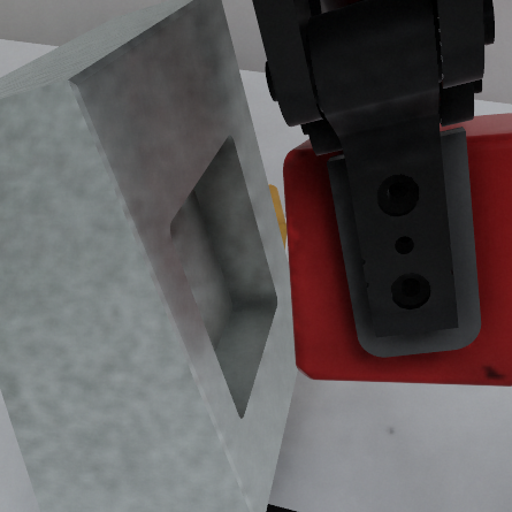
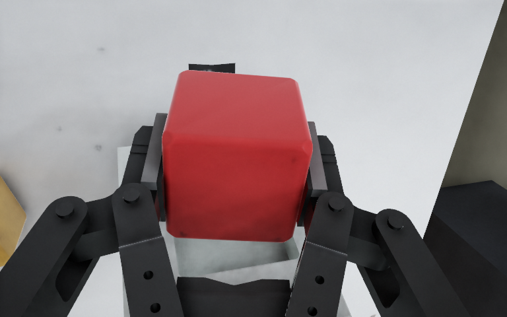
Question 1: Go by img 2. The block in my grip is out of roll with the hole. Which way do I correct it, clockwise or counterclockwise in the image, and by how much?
Counterclockwise, by 13.7°.
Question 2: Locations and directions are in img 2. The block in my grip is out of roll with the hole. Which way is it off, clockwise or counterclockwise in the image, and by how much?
Clockwise, by 13.7°.
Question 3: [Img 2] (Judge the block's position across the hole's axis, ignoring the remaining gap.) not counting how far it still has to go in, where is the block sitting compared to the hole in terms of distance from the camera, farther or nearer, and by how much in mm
nearer, 4.0 mm
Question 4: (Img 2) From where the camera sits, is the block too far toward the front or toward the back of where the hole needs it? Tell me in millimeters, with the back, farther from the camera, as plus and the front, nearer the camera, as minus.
-4.0 mm
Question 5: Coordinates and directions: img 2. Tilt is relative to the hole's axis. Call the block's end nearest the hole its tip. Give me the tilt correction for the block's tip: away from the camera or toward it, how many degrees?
Away from the camera, 6.5°
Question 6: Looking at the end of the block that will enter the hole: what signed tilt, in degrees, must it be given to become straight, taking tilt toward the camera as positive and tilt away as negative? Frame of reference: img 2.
-6.5°
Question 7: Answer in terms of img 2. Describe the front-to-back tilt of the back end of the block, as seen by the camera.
Leaning away from the camera
